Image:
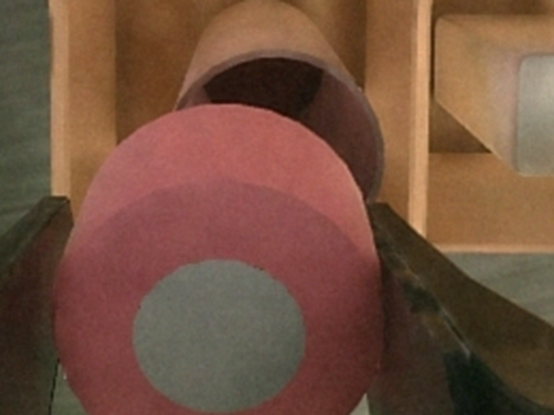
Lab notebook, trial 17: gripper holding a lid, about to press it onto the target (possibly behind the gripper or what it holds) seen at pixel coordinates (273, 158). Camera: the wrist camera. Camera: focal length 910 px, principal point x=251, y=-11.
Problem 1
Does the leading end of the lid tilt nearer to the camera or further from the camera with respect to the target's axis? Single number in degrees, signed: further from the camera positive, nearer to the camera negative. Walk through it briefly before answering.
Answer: If it were straight, the lid would be seen about 20° from end-on
It's seen about 28° from end-on
Its tail end leans 28 - 20 = 8° further from the camera, so its leading end points nearer to the camera
So: -8
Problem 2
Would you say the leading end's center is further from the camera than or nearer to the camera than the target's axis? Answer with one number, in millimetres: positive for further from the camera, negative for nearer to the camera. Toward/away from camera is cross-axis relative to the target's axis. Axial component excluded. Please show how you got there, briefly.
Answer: Leading end at x=223, y=240, target at x=273, y=158
Gap along the axis ≈ 30.3 mm
Pushed straight on, it lands at x=227, y=184
Its miss has a component of 23.9 px further from the camera
Scale that way ≈ 5.27 px/mm
Offset = 23.9 / 5.27 = 4.5 mm
So: 4.5
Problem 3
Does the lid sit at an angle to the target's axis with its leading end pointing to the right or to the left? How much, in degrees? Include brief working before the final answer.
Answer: Leading end at x=223, y=240
20 mm back along its center line: x=220, y=315
If it were straight, that would be at x=220, y=294
The difference has a component of 1.4 px to the left
At about 7.61 px/mm, that's 1.4 / 7.61 = 0.2 mm
Its tail end leans asin(0.2 / 20) = 1° that way, so its leading end points to the right
So: right, 1°
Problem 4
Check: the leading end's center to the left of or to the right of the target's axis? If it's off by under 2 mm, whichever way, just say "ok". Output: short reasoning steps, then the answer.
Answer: Leading end at x=223, y=240, target at x=273, y=158
Gap along the axis ≈ 30.3 mm
Pushed straight on, it lands at x=227, y=184
Its miss has a component of 47.5 px to the left
Scale that way ≈ 5.37 px/mm
Offset = 47.5 / 5.37 = 8.8 mm
So: left
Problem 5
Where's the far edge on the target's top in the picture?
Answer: x=277, y=268
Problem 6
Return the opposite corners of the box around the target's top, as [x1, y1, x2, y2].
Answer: [163, 49, 384, 266]
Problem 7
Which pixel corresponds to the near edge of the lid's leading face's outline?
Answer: x=218, y=103
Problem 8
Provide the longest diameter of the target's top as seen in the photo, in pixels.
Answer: 224 px
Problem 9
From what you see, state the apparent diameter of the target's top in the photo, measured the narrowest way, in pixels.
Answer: 216 px
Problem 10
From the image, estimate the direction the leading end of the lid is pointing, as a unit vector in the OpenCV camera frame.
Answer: [-0.01, -0.22, 0.98]
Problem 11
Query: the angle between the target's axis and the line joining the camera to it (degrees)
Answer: 15°
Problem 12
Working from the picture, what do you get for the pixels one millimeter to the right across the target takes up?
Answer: 5.4
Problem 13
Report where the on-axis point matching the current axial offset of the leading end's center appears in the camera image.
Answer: x=280, y=210
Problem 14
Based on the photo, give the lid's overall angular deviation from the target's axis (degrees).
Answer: 9°
